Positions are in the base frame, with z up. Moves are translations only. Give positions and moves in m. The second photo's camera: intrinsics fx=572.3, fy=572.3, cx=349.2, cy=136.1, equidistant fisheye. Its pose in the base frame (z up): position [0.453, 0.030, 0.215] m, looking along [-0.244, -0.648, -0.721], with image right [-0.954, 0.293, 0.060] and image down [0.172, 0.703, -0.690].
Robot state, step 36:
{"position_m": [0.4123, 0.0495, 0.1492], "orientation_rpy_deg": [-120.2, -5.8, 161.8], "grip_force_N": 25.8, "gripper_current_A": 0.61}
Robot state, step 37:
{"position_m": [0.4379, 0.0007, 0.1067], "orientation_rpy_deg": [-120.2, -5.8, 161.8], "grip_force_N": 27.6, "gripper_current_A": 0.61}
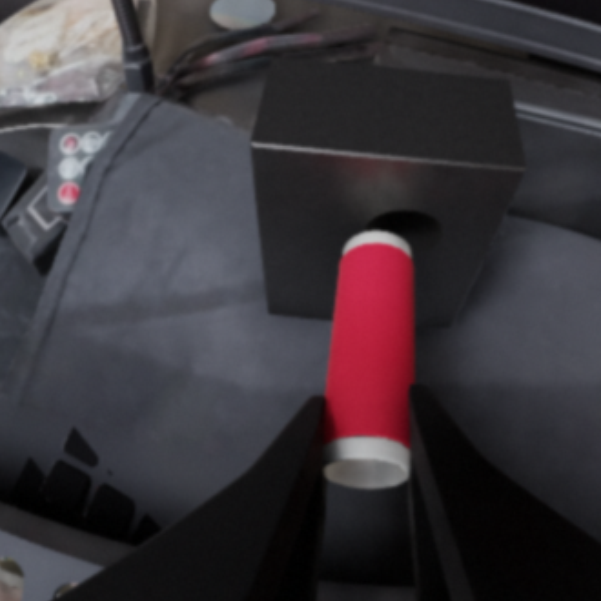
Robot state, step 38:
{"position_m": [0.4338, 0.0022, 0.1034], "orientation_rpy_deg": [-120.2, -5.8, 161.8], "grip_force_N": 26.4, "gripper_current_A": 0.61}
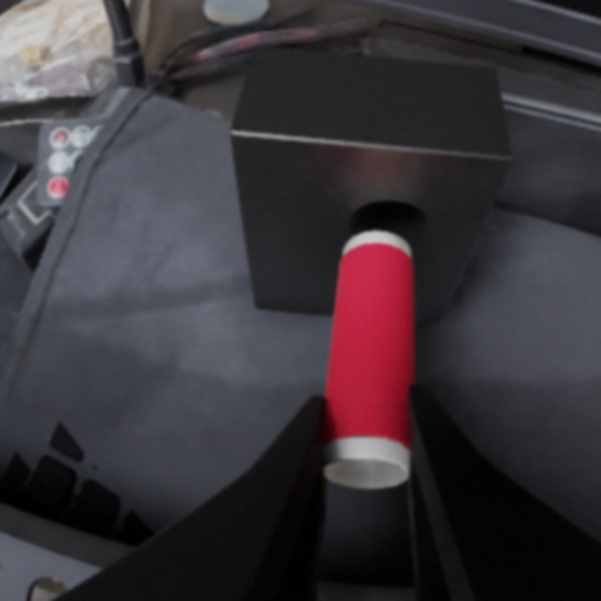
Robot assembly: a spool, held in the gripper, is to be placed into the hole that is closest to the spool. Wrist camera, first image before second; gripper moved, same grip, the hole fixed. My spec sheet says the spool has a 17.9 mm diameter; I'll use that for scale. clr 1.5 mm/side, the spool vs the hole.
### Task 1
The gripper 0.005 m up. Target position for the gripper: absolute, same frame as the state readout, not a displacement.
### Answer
[0.4338, 0.0022, 0.1084]

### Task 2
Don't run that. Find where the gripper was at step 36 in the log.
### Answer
[0.4123, 0.0495, 0.1492]

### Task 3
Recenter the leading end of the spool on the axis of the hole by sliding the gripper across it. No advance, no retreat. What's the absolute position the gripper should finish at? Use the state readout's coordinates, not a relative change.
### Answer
[0.4312, 0.0032, 0.1019]
